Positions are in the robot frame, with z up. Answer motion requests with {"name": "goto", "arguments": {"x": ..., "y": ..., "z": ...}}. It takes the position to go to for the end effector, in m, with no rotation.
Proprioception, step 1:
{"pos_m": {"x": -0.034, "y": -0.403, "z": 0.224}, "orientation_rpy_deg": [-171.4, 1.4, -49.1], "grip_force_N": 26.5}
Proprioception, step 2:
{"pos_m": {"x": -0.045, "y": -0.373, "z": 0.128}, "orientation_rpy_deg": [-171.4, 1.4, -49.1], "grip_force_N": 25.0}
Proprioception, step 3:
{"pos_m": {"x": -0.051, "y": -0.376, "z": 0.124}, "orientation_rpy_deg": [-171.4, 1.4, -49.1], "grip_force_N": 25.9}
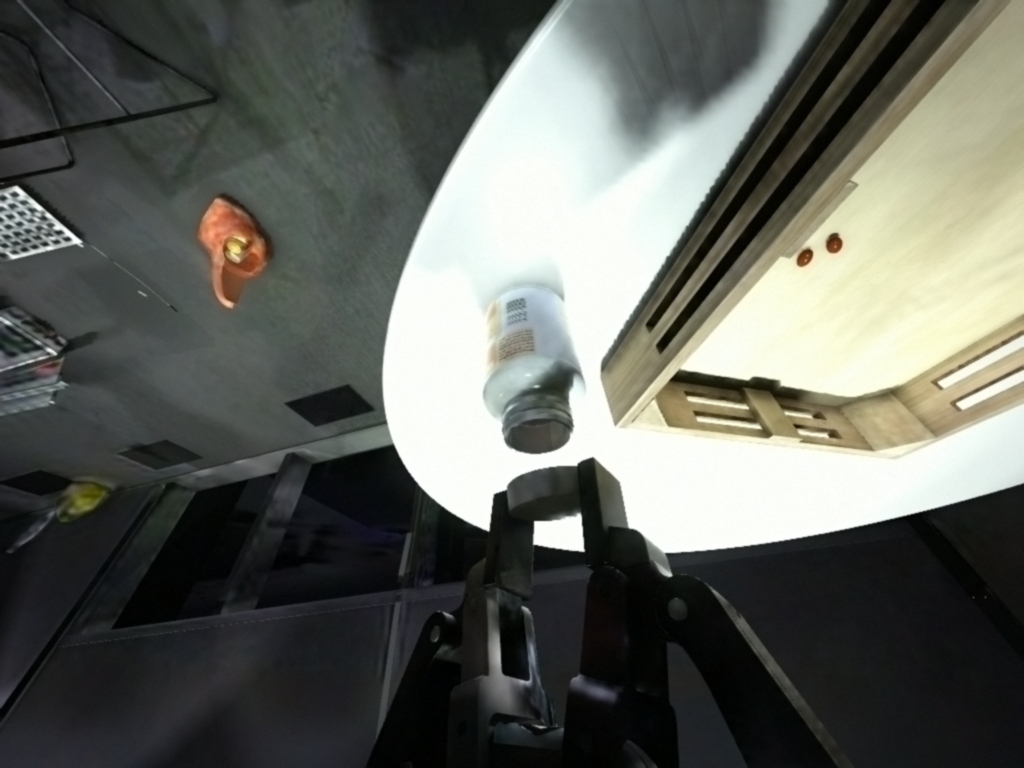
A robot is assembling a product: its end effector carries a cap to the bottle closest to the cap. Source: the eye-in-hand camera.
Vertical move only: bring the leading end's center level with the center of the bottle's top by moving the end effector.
{"name": "goto", "arguments": {"x": -0.051, "y": -0.376, "z": 0.097}}

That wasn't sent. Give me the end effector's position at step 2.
{"x": -0.045, "y": -0.373, "z": 0.128}

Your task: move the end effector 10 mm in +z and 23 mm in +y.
{"name": "goto", "arguments": {"x": -0.051, "y": -0.353, "z": 0.134}}
